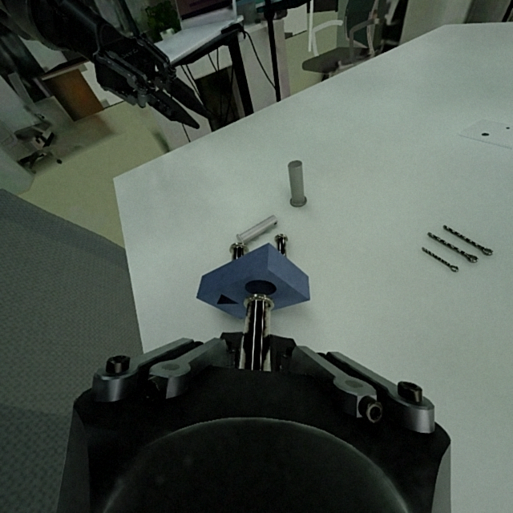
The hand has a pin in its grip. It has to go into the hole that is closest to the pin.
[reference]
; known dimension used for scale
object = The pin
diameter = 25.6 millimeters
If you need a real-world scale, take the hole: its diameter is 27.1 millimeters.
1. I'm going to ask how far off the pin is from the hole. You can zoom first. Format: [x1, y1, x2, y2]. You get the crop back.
[170, 250, 320, 400]
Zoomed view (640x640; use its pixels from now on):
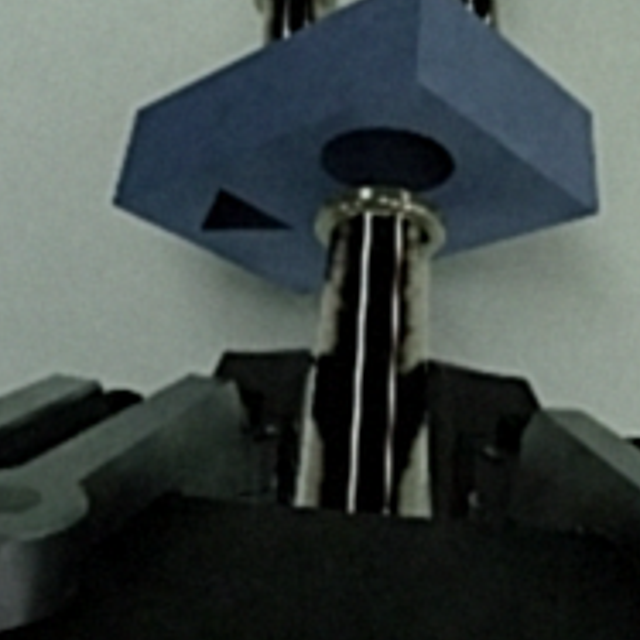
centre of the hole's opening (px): [386, 163]
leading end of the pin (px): [381, 218]
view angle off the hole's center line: 60.6°
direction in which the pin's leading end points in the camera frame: [0.07, -0.74, 0.67]
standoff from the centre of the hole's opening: 9.2 mm
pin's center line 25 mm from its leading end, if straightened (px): [371, 343]
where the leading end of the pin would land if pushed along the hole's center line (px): [384, 178]
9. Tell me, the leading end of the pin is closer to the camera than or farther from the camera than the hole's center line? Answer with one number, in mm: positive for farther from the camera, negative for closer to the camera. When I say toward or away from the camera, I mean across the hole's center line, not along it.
6.1
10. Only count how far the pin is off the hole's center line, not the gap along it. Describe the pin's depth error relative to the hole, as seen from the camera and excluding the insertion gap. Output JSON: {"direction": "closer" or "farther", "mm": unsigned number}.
{"direction": "farther", "mm": 6.1}
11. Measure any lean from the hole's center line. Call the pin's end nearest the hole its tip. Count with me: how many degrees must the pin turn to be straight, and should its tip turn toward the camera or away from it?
4.9 degrees, toward the camera.
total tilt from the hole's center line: 4.9°
